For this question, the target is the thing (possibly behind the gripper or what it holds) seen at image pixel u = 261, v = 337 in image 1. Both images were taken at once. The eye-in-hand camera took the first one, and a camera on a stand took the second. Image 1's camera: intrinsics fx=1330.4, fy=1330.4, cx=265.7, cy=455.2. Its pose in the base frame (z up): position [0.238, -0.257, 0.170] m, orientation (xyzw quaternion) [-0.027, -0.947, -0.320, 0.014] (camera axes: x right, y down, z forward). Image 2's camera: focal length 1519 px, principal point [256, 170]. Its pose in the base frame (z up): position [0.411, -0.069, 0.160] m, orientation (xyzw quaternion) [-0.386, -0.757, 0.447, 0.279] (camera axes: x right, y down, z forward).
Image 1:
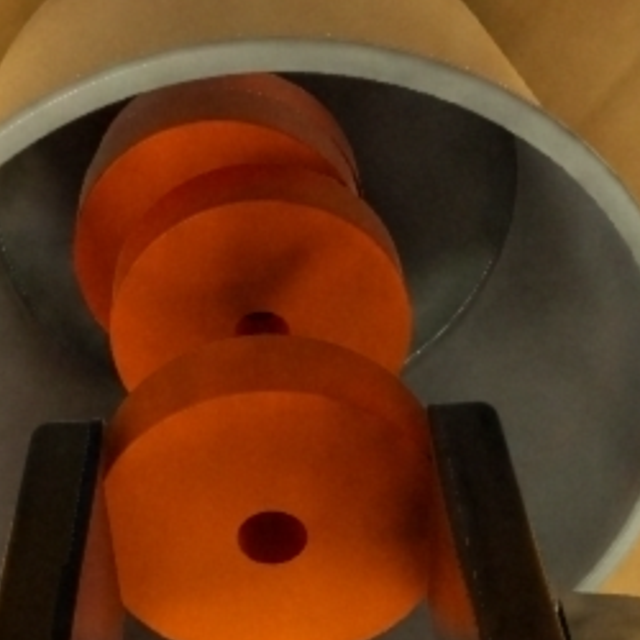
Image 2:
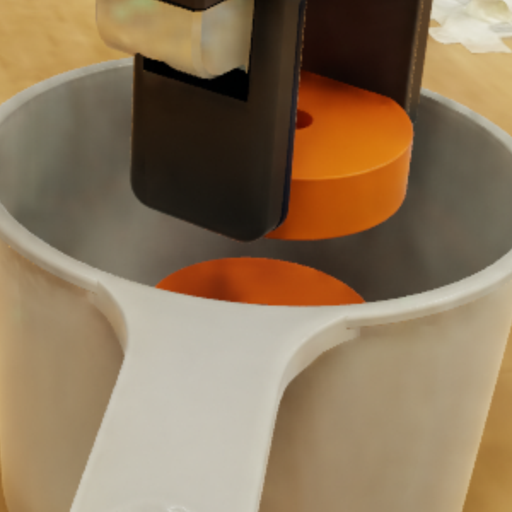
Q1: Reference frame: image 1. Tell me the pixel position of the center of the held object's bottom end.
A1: [270, 476]
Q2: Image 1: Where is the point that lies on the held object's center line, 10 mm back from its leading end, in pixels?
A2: [272, 538]
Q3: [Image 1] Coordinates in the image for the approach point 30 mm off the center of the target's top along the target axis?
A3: [274, 494]
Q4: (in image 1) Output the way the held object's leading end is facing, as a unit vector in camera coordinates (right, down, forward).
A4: [-0.01, -0.61, 0.79]
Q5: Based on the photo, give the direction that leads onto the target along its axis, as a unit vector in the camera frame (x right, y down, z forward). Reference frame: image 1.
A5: [-0.04, -0.60, 0.80]
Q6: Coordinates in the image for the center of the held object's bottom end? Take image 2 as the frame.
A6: [283, 178]
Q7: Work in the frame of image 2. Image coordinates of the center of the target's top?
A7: [260, 314]
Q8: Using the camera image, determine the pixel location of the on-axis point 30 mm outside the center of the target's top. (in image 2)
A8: [276, 141]
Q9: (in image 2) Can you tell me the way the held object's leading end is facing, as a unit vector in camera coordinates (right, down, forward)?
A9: [-0.07, 0.88, 0.47]
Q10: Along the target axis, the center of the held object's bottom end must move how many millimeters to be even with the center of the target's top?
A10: 24.6 mm
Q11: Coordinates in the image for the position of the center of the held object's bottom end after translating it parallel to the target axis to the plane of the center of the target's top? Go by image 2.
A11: [270, 319]
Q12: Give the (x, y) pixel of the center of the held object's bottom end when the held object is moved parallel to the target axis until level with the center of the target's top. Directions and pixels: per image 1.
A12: [260, 351]
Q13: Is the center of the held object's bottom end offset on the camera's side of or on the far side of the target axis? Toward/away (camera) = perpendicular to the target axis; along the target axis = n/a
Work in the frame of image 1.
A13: far side
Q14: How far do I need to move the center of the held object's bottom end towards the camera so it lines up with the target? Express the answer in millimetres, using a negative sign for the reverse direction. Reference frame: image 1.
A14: 1.9
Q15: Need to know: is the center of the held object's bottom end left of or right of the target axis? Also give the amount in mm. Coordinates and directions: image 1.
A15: 0.2 mm left
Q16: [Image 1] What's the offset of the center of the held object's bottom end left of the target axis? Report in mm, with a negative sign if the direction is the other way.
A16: 0.2
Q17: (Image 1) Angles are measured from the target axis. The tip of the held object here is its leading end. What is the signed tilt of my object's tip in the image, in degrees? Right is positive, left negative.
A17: 2°
